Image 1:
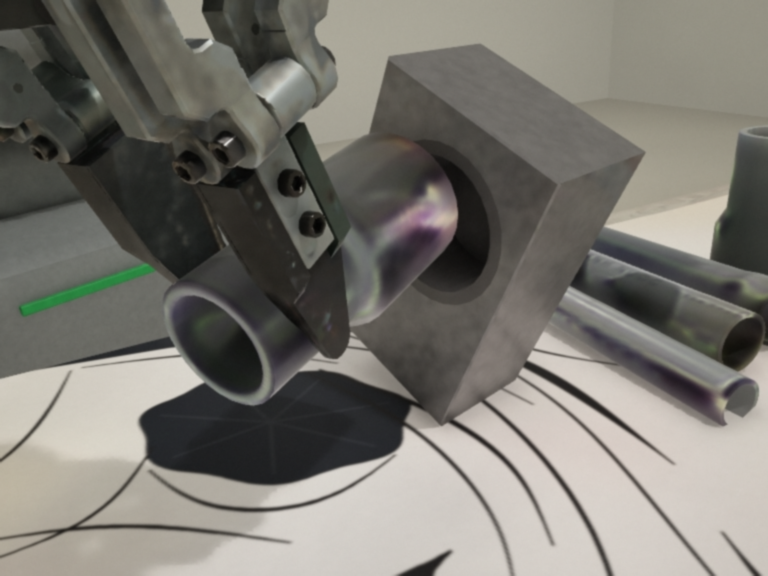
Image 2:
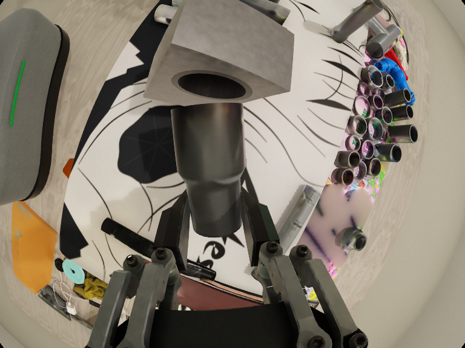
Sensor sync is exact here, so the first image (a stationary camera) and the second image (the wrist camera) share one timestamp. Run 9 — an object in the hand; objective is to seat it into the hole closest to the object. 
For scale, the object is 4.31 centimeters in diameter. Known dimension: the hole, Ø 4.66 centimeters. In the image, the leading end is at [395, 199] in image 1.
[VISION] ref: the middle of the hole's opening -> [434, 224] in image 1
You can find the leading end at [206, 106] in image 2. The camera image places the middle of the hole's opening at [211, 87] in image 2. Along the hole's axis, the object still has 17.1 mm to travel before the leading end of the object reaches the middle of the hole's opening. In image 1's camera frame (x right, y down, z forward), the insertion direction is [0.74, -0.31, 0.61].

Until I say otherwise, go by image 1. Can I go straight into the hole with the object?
No. Tilt the object's rear end 15 degrees toward the top of the picture and 9 degrees to the far side, pivoting on its leading end. Shift the object 12 mm toward the bottom of the picture and 5 mm to the far side. Then slide it straight in.
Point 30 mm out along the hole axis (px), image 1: [366, 249]
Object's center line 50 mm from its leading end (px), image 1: [293, 282]
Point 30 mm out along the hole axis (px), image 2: [203, 130]
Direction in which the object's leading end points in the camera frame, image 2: [-0.06, -0.96, -0.27]
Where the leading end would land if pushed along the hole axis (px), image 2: [211, 81]
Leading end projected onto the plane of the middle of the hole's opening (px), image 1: [433, 187]

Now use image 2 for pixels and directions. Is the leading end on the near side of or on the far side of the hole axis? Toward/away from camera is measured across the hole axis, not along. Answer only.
Near side

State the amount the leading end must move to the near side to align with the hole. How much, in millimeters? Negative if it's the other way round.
-13
